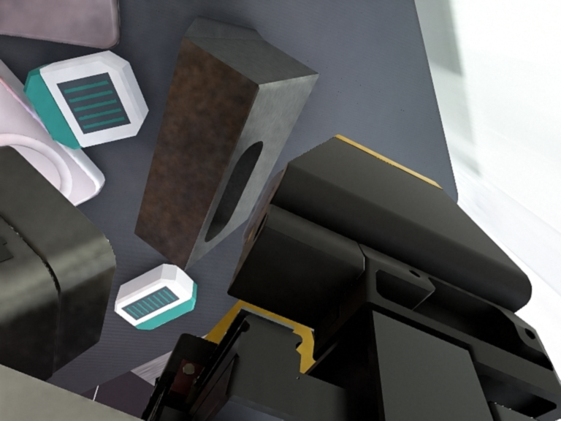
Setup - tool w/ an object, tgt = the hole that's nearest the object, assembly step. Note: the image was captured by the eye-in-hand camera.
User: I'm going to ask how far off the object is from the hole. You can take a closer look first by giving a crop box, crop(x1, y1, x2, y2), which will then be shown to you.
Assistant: crop(140, 100, 340, 300)
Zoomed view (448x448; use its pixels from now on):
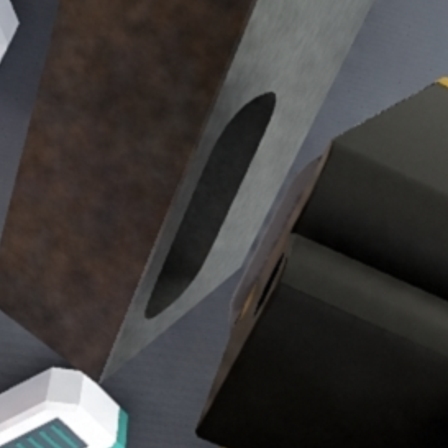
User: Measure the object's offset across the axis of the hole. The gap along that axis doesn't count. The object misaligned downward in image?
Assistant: No
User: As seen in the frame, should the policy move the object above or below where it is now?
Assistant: Below
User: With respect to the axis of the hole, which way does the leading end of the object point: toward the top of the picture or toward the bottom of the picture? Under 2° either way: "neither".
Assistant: neither
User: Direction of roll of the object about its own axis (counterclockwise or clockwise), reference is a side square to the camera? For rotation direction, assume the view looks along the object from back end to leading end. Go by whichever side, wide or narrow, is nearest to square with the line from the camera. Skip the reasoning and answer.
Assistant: counterclockwise
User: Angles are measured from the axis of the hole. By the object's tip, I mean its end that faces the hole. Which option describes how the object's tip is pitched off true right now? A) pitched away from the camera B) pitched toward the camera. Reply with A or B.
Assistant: A
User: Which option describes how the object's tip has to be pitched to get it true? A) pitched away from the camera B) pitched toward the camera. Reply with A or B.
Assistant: B
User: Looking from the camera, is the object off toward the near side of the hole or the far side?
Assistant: Far side
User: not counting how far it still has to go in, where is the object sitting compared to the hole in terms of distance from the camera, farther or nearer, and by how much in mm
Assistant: farther, 1.9 mm
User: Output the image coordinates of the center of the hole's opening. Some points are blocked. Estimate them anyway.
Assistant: (208, 213)
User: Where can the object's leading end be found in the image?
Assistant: (268, 234)
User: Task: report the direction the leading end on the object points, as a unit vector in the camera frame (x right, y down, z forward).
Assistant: [-0.80, -0.58, 0.17]
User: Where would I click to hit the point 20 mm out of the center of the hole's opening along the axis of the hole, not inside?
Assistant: (290, 270)
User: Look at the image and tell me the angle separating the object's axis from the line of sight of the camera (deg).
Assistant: 77°
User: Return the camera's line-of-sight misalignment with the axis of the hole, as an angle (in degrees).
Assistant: 74°
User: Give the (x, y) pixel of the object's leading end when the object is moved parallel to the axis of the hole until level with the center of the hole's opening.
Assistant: (220, 200)
